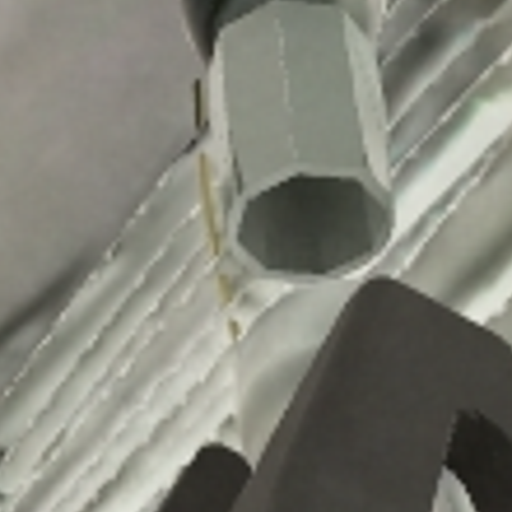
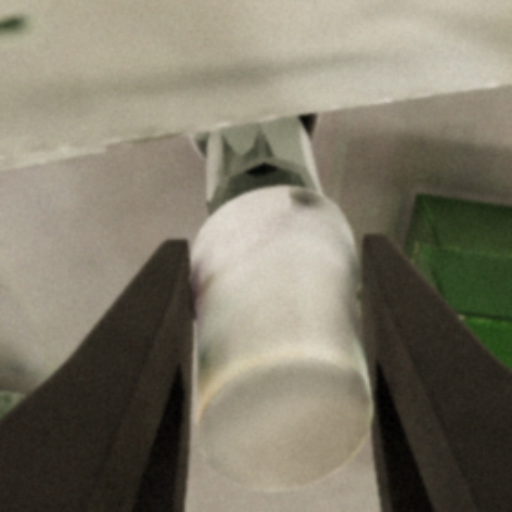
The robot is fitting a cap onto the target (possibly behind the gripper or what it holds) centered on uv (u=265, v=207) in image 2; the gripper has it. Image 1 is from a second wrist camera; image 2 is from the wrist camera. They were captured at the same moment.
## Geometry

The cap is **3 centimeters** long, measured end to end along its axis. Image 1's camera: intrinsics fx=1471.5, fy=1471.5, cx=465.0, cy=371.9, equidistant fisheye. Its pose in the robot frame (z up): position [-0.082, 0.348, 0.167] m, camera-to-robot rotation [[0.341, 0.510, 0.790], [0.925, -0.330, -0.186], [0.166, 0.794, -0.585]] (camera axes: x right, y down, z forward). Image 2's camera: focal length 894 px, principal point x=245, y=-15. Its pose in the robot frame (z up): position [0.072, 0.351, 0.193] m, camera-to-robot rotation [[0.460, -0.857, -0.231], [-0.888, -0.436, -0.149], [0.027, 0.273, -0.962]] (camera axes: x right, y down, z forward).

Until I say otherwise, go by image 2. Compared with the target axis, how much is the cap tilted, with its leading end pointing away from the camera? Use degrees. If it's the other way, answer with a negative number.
-3
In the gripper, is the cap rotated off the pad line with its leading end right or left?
Left
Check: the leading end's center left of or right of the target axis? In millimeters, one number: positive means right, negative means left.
+0.2
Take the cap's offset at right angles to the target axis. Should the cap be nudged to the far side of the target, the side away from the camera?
Yes
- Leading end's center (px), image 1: x=346, y=359
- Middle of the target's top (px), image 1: x=311, y=226
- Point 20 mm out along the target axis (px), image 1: x=334, y=398
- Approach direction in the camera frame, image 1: [-0.17, -0.79, 0.58]
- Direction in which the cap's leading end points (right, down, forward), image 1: [-0.14, -0.77, 0.62]
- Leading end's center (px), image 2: x=271, y=252
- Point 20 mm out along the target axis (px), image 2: x=273, y=288
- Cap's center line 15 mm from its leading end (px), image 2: x=277, y=329
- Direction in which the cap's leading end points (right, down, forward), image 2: [-0.02, -0.32, 0.95]
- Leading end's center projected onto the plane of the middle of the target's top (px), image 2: x=265, y=195
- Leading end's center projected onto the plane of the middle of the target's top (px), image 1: x=327, y=234
